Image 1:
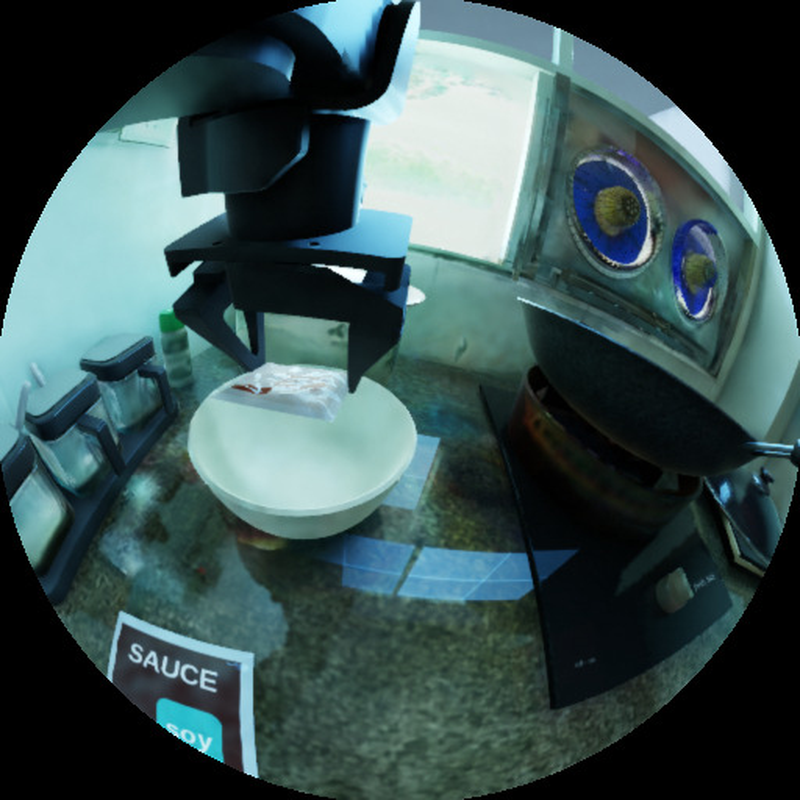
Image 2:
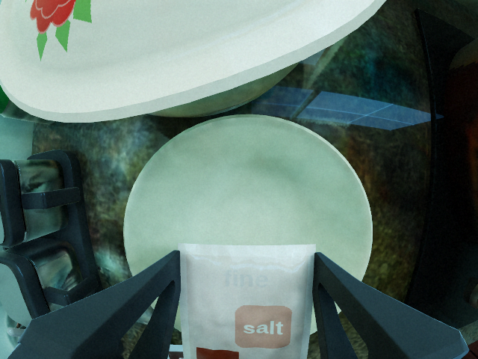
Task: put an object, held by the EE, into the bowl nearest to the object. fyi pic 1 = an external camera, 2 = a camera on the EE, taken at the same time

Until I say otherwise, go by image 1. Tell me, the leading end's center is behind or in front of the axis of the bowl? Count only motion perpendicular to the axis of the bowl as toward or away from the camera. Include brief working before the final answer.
Image 1: leading end at (290, 385), bowl at (301, 415)
Image 2: leading end at (245, 315), bowl at (246, 254)
Let g be the gap along the axis, d the offset away from image 1's camera, and s the offset to the right in image 1
s ≈ -6.4 mm
In image 1 it looks 16.6 mm out along the axis: 0.81 g + 0.58 d + 0.01 s = 16.6
In image 2 it looks 30.7 mm out along the axis: 0.37 g - 0.86 d - 0.35 s = 30.7
Solving: g = 33.8 mm, d = -18.5 mm
Final answer: in front

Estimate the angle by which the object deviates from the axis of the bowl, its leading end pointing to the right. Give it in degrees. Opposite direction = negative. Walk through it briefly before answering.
Leading end at (290, 385)
10 mm back along its center line: (291, 368)
If it were straight, that would be at (290, 369)
The difference has a component of 1.2 px to the right
At about 1.78 px/mm, that's 1.2 / 1.78 = 0.7 mm
Its rear end leans asin(0.7 / 10) = 4° that way, so its leading end points to the left
Final answer: -4

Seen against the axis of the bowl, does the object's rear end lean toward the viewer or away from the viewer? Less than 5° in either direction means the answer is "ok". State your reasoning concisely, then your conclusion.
If it were straight, the object would be seen about 60° from end-on
It's seen about 71° from end-on
Its rear end leans 71 - 60 = 11° away from the viewer, so its leading end points toward the viewer
Final answer: away
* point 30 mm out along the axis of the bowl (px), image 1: (301, 376)
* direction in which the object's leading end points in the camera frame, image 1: [-0.18, 0.93, 0.33]
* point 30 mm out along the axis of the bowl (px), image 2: (245, 277)
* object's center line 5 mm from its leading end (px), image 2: (245, 320)
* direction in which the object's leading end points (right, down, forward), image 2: [0.05, 0.13, 0.99]
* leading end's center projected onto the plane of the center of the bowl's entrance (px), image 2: (247, 283)
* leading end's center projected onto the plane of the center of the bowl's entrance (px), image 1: (292, 432)
